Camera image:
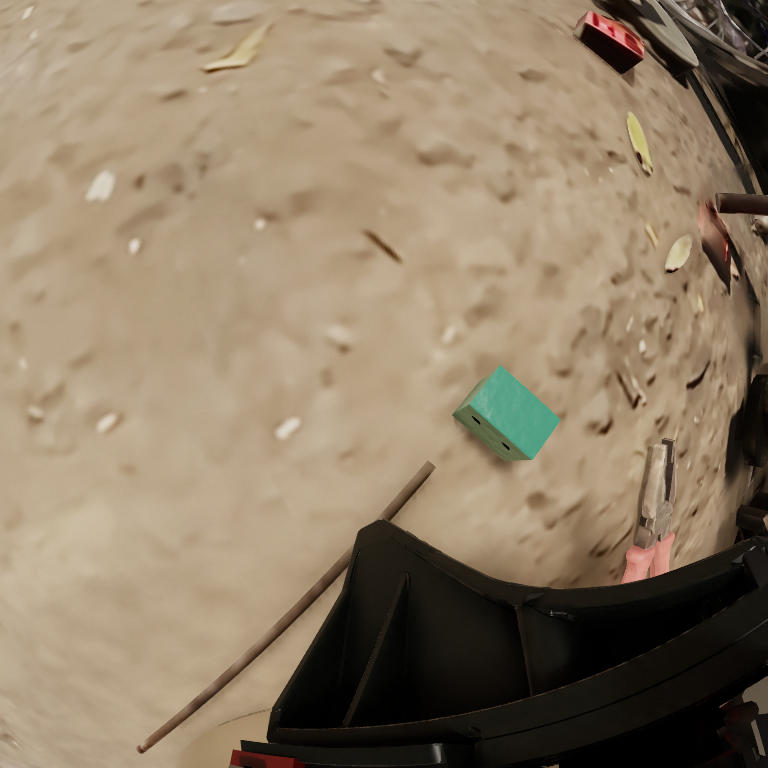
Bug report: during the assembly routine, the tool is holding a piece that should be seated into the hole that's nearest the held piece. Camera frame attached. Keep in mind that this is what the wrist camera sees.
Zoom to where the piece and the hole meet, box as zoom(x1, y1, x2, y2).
zoom(350, 360, 520, 530)
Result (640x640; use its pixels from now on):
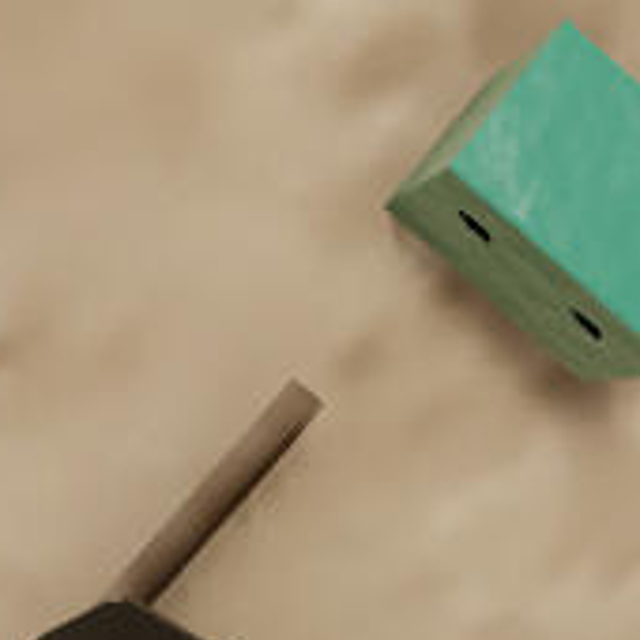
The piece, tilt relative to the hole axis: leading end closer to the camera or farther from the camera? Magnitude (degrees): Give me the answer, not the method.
5° farther
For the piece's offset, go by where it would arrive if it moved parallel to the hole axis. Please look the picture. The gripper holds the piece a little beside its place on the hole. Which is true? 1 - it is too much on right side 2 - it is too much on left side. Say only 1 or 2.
2
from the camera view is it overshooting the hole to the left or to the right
to the left
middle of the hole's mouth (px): (474, 225)
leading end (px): (311, 395)
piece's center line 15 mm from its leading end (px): (211, 510)
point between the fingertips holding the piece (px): (173, 608)
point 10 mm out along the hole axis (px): (412, 301)
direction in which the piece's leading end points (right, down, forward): [0.66, -0.70, 0.25]
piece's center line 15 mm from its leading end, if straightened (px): (211, 511)
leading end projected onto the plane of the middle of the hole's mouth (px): (460, 214)
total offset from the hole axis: 2 mm
